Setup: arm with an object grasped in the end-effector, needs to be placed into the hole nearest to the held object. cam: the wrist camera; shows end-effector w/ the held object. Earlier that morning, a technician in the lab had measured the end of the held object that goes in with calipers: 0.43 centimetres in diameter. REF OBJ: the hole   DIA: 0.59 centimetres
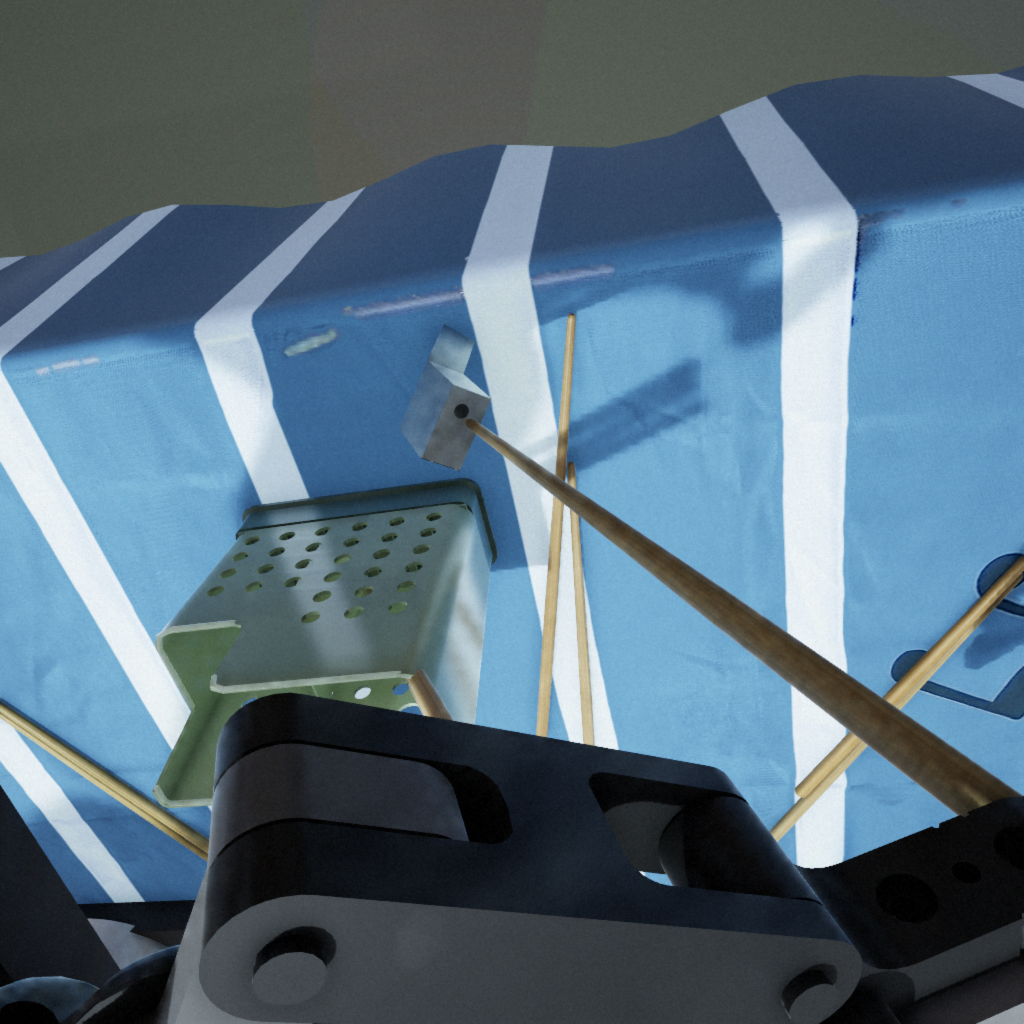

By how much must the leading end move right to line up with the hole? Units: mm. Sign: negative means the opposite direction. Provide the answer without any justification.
-2.0
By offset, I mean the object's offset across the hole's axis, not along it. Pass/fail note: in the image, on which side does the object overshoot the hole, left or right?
Right
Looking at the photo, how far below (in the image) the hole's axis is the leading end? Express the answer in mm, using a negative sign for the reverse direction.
3.7
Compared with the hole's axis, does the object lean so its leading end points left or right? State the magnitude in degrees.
2° left
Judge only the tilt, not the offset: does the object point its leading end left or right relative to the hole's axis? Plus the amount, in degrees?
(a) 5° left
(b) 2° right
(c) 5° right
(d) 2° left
d
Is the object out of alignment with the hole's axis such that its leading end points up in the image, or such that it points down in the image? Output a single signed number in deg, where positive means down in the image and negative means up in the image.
3
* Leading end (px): [468, 421]
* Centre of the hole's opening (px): [461, 411]
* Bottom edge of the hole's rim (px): [461, 418]
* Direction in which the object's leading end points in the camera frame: [-0.38, -0.34, 0.86]
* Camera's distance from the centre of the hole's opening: 32.4 cm
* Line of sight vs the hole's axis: 24°
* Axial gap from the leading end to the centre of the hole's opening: 2.4 mm
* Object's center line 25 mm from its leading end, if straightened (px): [489, 443]
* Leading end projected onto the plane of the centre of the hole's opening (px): [466, 419]
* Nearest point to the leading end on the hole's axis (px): [463, 413]
